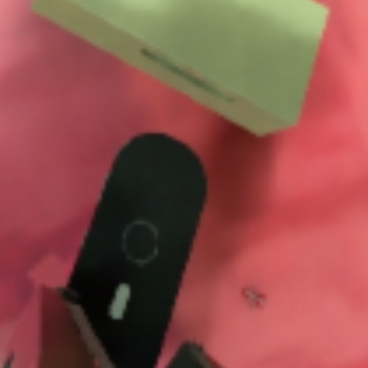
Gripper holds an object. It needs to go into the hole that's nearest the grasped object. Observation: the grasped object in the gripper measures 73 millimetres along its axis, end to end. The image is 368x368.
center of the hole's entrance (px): [187, 76]
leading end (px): [173, 138]
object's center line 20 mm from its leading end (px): [134, 256]
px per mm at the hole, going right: 5.8
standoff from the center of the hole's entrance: 9 mm
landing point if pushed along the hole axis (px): [192, 90]
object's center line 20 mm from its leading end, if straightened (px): [129, 253]
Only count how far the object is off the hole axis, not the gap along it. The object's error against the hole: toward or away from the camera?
Away
